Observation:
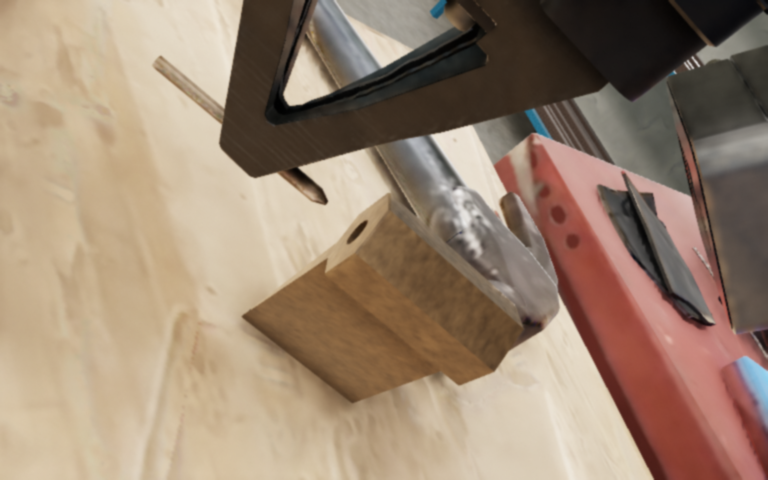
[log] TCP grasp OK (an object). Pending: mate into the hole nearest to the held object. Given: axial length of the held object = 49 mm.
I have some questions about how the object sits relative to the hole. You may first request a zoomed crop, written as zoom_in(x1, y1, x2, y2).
zoom_in(260, 140, 400, 280)
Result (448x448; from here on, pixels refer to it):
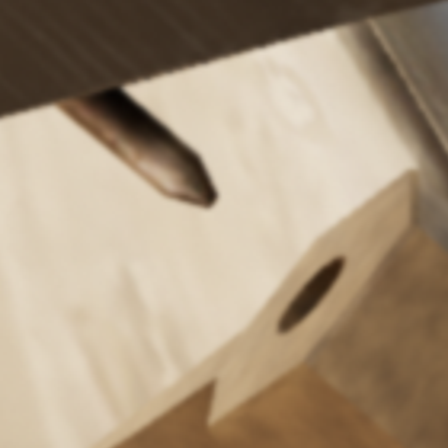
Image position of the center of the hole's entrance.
[310, 295]
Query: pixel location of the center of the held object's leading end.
[214, 202]
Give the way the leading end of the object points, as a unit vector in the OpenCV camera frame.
[0.75, 0.63, 0.22]
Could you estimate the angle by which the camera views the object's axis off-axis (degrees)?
82.5°
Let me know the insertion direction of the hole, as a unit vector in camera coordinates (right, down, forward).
[0.73, 0.64, 0.25]
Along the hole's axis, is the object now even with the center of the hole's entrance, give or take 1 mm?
No
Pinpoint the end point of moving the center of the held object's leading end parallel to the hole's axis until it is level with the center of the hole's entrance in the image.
[307, 283]
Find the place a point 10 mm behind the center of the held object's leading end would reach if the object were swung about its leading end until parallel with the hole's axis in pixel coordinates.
[109, 112]
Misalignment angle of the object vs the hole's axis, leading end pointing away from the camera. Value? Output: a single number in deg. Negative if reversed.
-1.8
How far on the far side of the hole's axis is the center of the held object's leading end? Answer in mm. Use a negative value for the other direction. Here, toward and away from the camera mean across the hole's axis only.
3.2
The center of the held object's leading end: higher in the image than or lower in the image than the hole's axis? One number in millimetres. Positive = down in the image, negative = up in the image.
-0.5
